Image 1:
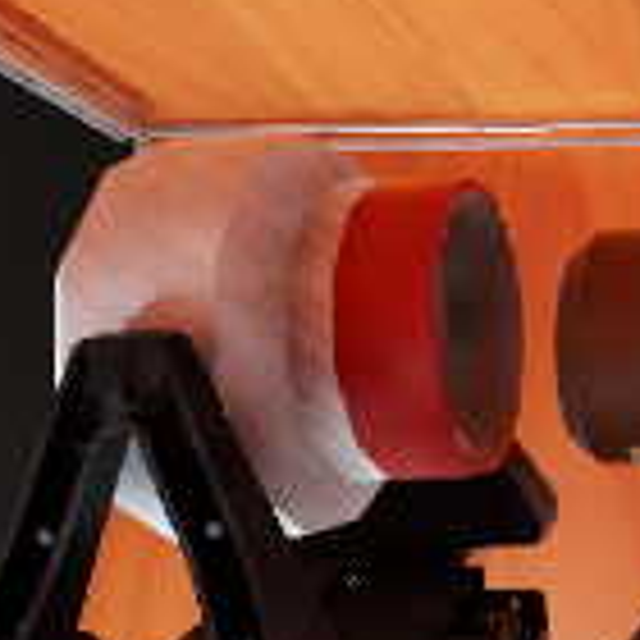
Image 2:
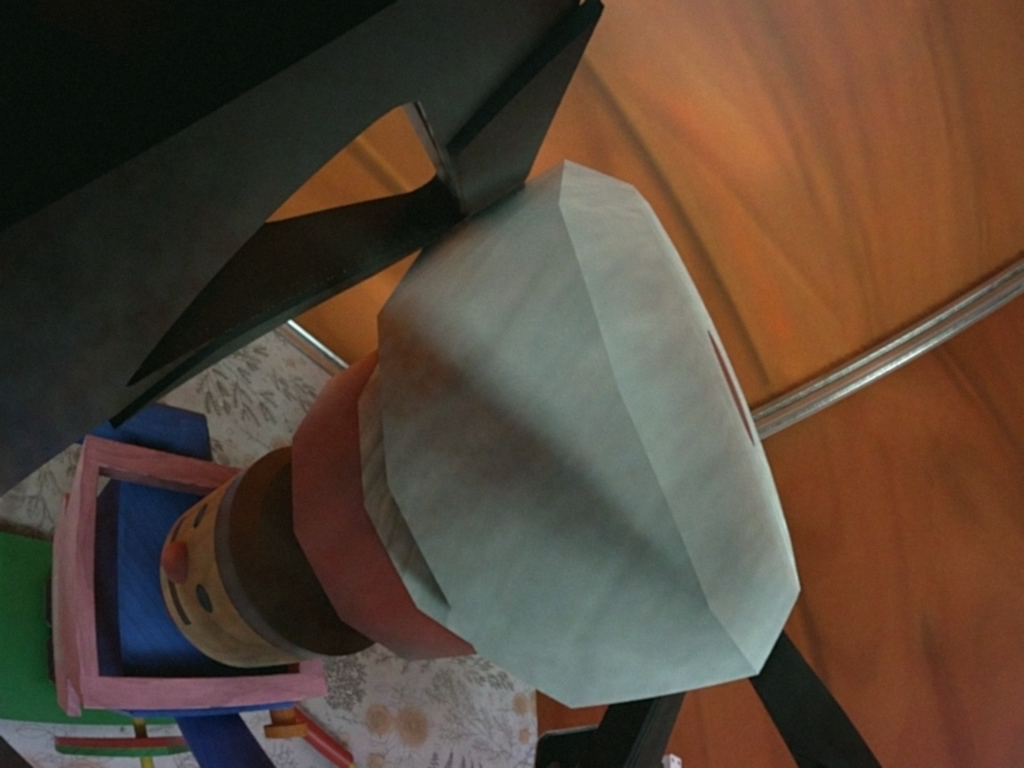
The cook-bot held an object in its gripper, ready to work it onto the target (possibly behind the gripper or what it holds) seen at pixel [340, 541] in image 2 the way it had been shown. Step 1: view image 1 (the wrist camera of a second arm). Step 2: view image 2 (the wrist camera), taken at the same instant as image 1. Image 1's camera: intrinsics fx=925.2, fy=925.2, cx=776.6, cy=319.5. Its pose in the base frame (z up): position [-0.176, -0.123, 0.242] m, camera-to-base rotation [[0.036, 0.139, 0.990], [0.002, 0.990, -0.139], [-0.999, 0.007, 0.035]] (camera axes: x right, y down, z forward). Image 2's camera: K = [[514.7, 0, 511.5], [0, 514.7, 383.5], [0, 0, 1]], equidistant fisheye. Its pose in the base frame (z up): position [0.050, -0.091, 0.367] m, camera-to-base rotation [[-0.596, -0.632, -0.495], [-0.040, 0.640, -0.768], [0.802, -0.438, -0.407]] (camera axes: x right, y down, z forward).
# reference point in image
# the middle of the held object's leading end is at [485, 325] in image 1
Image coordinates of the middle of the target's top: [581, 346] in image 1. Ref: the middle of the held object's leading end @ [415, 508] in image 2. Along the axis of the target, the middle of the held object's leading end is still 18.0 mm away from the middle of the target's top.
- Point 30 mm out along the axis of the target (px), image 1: [430, 347]
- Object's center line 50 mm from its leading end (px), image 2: [669, 413]
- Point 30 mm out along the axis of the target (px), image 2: [449, 494]
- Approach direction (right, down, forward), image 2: [-0.80, 0.44, 0.41]
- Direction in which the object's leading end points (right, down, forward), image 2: [-0.82, 0.38, 0.42]
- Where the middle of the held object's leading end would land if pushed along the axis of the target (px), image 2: [356, 534]
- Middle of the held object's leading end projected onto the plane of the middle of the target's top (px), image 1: [577, 325]
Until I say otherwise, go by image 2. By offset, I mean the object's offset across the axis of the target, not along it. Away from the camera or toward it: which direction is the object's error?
Away from the camera.
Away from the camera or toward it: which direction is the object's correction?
Toward the camera.
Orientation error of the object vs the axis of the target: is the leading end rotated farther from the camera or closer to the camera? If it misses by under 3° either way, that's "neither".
neither
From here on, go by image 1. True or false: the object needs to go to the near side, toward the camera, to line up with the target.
False
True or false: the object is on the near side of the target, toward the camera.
True
